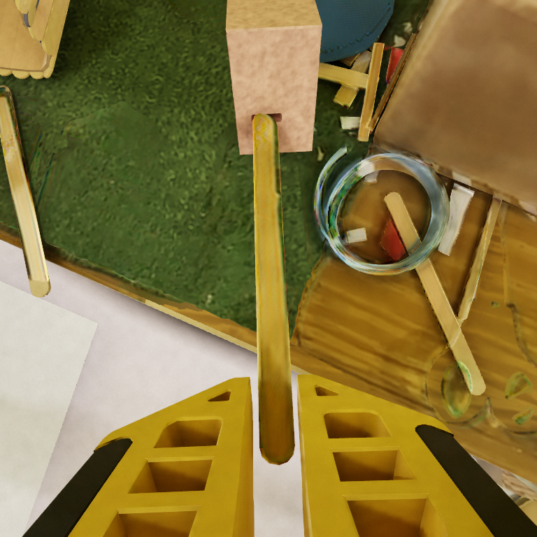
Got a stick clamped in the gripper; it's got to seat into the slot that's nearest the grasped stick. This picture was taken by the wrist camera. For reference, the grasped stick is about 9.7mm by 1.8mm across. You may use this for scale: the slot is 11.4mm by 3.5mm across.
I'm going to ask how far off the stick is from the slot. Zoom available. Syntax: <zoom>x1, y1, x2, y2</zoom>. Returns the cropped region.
<zoom>210, 70, 340, 200</zoom>
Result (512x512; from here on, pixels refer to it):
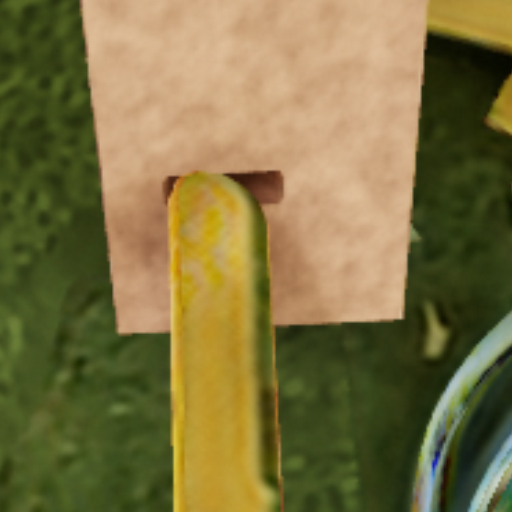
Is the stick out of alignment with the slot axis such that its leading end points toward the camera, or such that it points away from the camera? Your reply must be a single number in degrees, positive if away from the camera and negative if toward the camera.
-13
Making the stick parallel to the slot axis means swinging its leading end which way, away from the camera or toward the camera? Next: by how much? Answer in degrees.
13 deg away
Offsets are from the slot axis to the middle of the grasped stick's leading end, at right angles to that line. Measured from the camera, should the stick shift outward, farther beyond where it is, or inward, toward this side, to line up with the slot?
Outward
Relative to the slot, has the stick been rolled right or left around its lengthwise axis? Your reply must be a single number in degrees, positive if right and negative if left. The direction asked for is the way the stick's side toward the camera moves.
27
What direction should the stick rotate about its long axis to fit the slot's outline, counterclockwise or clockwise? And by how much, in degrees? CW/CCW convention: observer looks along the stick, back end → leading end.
27 deg counterclockwise
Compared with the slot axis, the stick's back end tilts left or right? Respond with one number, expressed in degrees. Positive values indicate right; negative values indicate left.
-1
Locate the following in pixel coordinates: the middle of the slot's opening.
(223, 190)
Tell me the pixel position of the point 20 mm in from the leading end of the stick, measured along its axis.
(224, 352)
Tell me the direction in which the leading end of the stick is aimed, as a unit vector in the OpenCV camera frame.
[-0.03, -0.93, 0.38]
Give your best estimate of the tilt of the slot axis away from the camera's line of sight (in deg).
33
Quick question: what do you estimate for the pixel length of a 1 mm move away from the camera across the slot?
9.7
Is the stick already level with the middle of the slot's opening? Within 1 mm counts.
yes
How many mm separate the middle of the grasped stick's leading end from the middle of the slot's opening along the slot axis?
0 mm
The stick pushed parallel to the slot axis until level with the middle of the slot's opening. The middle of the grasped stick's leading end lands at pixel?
(217, 175)
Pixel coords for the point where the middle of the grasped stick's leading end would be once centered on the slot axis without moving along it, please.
(224, 192)
